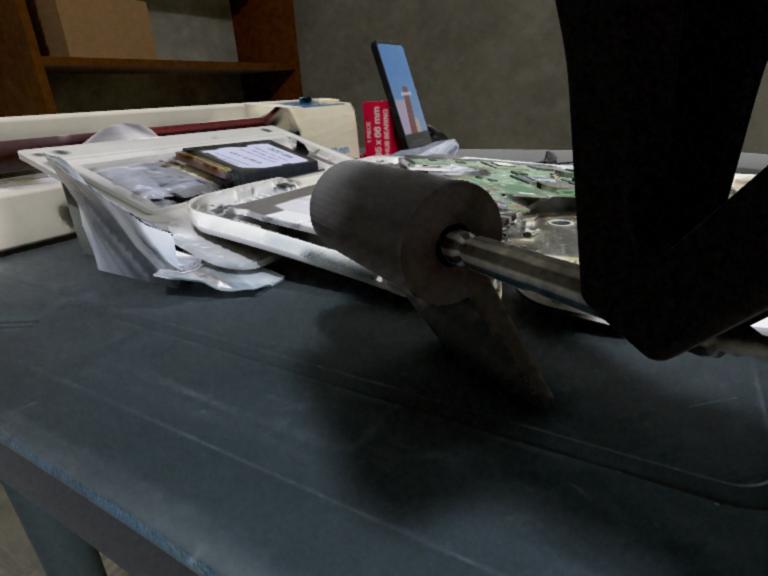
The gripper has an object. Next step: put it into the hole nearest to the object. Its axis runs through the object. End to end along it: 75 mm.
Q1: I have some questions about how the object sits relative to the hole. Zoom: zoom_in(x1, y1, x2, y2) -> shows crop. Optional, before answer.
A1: zoom_in(370, 150, 550, 330)
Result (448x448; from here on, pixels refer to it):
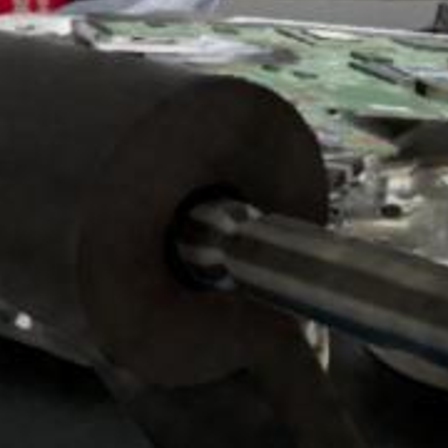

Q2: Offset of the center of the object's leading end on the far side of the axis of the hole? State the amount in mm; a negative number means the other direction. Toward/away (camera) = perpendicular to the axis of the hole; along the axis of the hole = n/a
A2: -0.7

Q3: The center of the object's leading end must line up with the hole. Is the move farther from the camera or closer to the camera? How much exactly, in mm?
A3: farther, 0.7 mm

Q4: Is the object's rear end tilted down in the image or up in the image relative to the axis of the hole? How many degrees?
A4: up, 1.6°

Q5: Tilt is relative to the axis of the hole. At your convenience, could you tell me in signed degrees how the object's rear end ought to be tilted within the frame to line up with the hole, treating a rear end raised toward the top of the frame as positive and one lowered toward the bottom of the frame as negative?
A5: -1.6°

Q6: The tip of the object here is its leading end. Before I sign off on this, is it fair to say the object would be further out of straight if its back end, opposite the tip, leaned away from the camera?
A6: No

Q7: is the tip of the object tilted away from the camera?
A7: yes

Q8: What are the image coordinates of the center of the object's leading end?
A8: [207, 237]

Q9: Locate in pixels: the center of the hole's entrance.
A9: [210, 238]

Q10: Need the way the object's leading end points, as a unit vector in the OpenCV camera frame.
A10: [-0.42, -0.26, 0.87]

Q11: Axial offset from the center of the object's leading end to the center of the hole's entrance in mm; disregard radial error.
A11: 0.4 mm

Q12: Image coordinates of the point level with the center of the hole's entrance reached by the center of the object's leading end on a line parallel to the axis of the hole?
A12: [204, 236]

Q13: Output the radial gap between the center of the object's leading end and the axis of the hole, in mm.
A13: 0.7 mm
